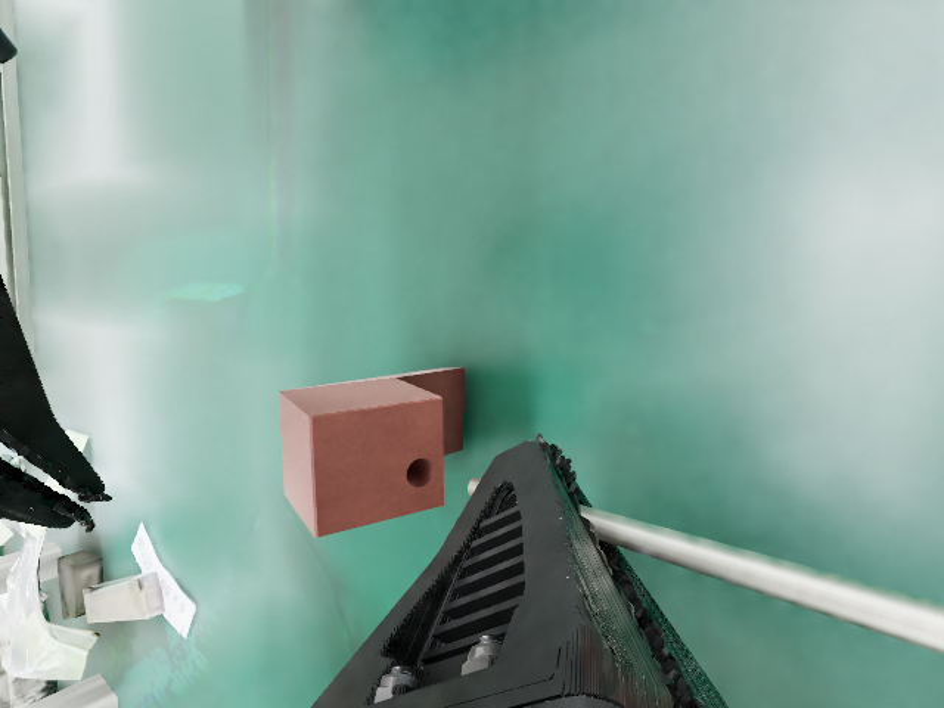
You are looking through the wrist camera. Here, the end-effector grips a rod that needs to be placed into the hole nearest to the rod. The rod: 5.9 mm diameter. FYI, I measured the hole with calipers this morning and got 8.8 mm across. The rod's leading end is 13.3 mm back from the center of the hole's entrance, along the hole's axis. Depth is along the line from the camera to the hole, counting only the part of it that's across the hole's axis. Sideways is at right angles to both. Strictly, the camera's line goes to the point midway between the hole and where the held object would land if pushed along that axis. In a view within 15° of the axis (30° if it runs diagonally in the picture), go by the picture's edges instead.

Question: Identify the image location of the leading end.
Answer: [475, 487]
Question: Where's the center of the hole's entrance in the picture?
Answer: [420, 472]
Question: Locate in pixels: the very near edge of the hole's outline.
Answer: [409, 465]
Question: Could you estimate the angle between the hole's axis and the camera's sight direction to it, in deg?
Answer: 32.6
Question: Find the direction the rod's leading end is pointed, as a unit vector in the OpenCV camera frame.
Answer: [-0.53, 0.04, 0.85]
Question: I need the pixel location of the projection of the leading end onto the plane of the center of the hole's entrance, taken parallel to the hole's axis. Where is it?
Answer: [452, 472]
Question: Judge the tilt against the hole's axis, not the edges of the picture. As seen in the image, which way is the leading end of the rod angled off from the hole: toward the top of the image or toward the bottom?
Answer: bottom
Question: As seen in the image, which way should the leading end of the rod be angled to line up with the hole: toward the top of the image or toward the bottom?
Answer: top
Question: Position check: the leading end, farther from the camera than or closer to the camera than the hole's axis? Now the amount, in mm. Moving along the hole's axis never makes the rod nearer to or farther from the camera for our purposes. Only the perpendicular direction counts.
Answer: 10 mm farther
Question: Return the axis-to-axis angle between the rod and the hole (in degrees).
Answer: 9.7
